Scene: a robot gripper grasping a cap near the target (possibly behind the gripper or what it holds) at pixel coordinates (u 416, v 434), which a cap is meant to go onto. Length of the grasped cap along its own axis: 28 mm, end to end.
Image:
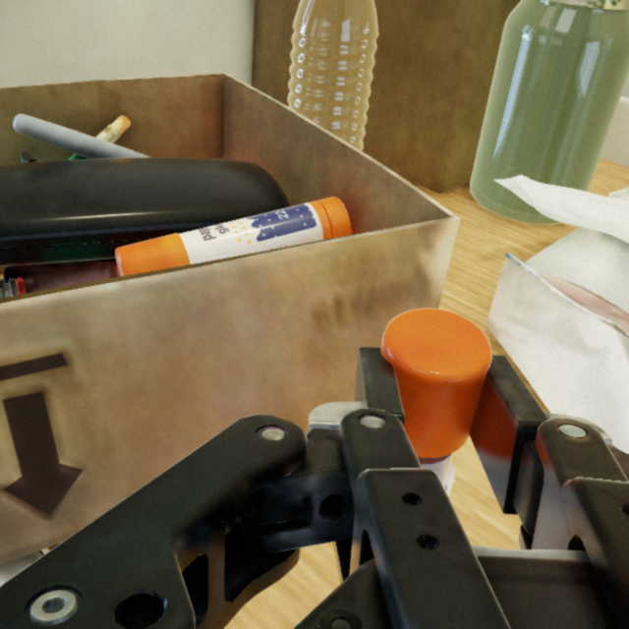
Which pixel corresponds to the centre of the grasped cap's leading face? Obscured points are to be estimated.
(419, 418)

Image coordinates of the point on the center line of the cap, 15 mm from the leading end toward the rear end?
(429, 378)

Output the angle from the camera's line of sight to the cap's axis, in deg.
43.1

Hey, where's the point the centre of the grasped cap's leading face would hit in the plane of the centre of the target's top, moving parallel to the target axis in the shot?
(416, 434)

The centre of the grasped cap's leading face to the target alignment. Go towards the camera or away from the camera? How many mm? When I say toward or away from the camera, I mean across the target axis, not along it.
0.1 mm away

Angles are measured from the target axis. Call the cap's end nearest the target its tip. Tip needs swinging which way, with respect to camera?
Toward the camera.
